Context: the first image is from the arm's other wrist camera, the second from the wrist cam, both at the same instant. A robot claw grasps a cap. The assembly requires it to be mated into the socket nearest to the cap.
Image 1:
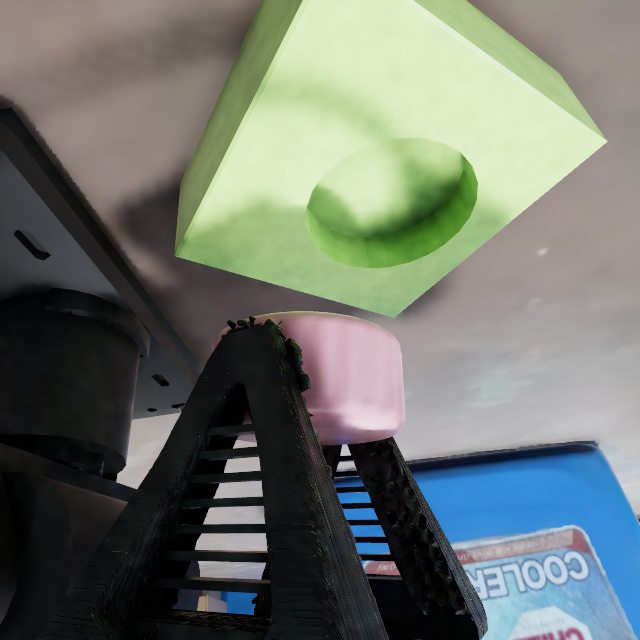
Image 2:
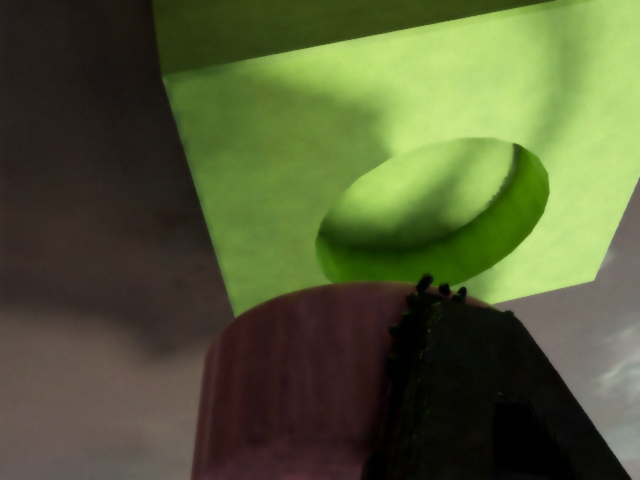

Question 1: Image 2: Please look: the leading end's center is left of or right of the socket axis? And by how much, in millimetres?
20.7 mm left
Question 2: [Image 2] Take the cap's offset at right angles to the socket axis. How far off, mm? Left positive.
20.7 mm
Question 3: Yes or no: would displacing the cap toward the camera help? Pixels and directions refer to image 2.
No
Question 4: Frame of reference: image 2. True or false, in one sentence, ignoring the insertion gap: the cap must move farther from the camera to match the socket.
True, it must move farther from the camera.
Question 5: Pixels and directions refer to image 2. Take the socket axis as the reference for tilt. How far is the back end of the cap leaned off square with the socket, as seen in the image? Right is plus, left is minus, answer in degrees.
-12°
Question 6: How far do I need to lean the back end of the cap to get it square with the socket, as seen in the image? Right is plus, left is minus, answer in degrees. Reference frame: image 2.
12°
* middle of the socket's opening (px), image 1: (390, 212)
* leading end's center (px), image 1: (307, 344)
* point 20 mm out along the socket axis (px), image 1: (403, 260)
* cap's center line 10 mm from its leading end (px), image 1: (306, 377)
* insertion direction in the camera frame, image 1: [-0.10, -0.83, 0.55]
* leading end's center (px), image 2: (366, 361)
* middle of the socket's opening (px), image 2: (433, 228)
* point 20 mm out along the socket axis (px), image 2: (463, 299)
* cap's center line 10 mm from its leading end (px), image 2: (369, 418)
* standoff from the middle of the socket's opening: 39.1 mm
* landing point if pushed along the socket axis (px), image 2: (316, 192)
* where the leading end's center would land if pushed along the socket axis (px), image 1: (296, 244)
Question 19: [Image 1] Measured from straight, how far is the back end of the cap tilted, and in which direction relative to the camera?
10°, away from the camera
